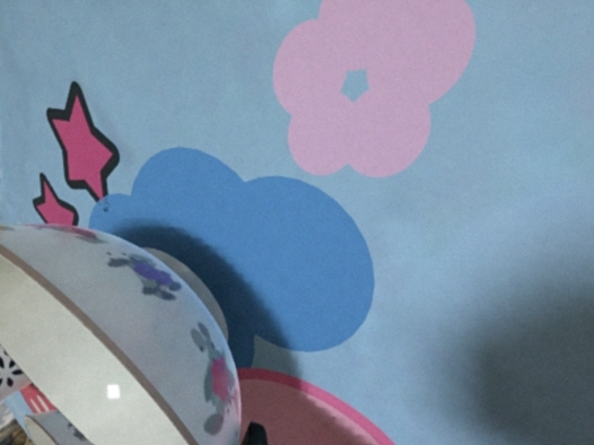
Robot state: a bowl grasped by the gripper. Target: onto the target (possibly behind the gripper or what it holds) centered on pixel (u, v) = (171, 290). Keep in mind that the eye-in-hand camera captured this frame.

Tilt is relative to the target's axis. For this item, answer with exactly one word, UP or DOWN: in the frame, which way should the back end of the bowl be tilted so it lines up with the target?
UP
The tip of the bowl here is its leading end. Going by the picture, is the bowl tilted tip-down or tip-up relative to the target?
tip-up
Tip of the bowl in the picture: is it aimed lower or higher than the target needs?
higher
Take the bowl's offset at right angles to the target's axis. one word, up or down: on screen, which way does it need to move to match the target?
up
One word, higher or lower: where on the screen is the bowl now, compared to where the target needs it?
lower
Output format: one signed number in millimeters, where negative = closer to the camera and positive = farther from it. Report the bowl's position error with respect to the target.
-4.7
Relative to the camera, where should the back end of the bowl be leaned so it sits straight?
Toward the camera
